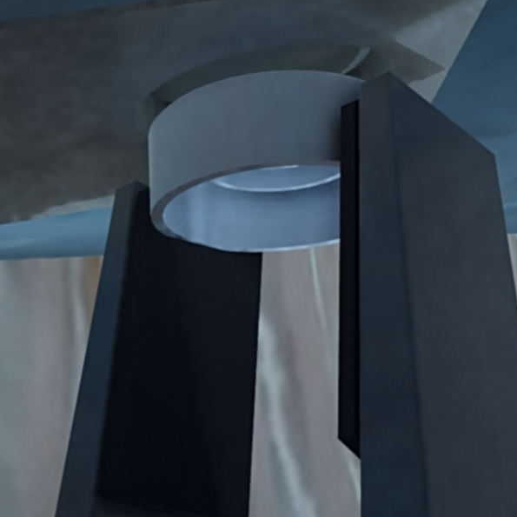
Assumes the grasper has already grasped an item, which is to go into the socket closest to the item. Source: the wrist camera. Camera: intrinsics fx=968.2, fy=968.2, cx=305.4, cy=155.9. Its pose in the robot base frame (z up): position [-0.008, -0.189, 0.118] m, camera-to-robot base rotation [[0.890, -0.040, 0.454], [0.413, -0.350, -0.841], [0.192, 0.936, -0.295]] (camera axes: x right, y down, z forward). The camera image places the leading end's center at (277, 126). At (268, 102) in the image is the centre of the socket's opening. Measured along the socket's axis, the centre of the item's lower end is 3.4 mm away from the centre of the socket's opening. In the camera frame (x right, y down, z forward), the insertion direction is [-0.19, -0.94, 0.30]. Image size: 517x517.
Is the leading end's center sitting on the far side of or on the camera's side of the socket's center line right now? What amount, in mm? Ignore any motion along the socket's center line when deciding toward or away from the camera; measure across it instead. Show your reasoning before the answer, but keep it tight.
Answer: Leading end at (277, 126), socket at (268, 102)
Gap along the axis ≈ 3.4 mm
Pushed straight in, it lands at (272, 103)
Its miss has a component of 1.7 px away from the camera
Scale that way ≈ 2.63 px/mm
Offset = 1.7 / 2.63 = 0.6 mm
=> 0.6 mm to the far side

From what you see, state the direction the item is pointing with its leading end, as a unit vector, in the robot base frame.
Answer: [0.13, -0.03, -0.99]

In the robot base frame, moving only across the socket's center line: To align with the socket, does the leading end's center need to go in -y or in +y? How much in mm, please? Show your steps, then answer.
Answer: Move right ≈ -0.5 mm, along [0.89, 0.45, 0.00]
Move away from the camera ≈ -0.6 mm, along [0.45, -0.89, 0.00]
y: -0.5 × 0.45 + -0.6 × -0.89 = 0.3 mm
=> 0.3 mm +y

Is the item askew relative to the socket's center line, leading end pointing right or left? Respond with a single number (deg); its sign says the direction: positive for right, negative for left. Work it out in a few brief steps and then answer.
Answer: Leading end at (277, 126)
10 mm back along its center line: (283, 196)
If it were straight, that would be at (291, 197)
The difference has a component of 7.9 px left
At about 7.66 px/mm, that's 7.9 / 7.66 = 1.0 mm
Its tail end leans asin(1.0 / 10) = 6° that way, so its leading end points right
=> 6

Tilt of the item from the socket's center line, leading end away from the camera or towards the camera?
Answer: Away

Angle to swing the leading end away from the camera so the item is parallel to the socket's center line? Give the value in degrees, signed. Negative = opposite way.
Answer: -5

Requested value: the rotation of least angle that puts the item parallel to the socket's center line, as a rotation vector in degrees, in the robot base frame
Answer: [2, 8, 0]

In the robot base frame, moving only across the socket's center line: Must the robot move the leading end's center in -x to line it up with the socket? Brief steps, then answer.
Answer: Move right ≈ -0.5 mm, along [0.89, 0.45, 0.00]
Move away from the camera ≈ -0.6 mm, along [0.45, -0.89, 0.00]
x: -0.5 × 0.89 + -0.6 × 0.45 = -0.7 mm
=> Yes

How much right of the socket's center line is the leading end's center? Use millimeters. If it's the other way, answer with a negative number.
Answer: 0.5

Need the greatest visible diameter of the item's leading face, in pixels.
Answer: 257

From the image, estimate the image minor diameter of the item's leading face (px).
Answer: 106

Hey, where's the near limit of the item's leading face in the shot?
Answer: (267, 67)

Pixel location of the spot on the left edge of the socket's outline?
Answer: (137, 128)

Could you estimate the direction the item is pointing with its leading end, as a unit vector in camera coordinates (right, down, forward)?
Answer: [-0.09, -0.92, 0.38]
